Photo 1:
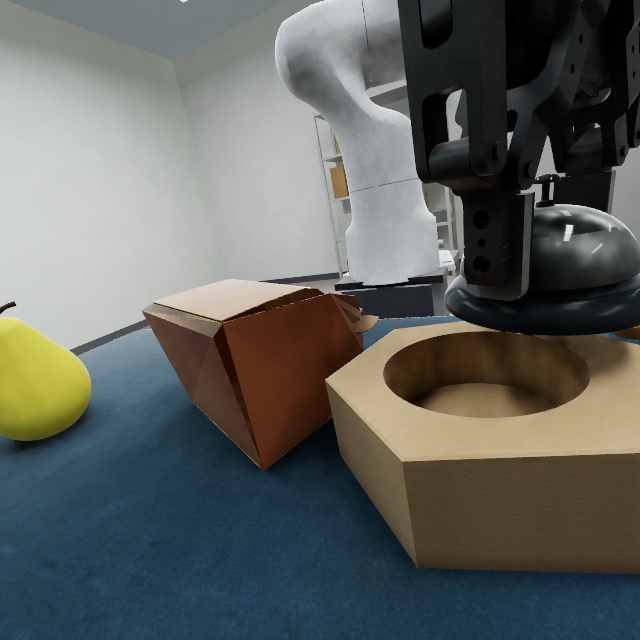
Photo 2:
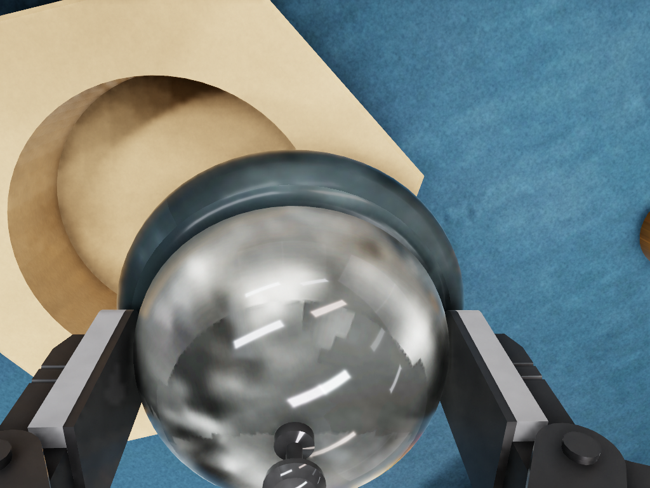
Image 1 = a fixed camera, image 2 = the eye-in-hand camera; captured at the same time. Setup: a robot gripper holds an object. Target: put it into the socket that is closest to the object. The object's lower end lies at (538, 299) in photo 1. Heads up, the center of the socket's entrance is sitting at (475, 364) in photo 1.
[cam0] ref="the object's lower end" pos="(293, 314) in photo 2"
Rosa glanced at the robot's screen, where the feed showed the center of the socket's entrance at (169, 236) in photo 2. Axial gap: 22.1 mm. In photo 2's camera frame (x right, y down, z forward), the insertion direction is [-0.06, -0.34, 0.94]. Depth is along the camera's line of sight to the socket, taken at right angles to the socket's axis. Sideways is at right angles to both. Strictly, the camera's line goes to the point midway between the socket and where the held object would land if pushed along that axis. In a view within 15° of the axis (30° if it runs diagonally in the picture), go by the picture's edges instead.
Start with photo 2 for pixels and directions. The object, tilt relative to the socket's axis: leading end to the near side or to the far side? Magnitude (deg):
4° to the near side

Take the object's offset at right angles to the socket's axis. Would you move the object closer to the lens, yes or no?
Yes

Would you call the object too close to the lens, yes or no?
No

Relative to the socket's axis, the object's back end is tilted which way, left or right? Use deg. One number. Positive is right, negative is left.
+1
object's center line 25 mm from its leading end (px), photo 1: (542, 244)
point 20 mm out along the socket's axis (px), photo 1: (472, 323)
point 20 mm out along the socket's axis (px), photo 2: (151, 265)
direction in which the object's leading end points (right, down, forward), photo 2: [-0.06, -0.41, 0.91]
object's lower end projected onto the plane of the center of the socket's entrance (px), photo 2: (293, 277)
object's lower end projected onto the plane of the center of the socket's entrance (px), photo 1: (539, 344)
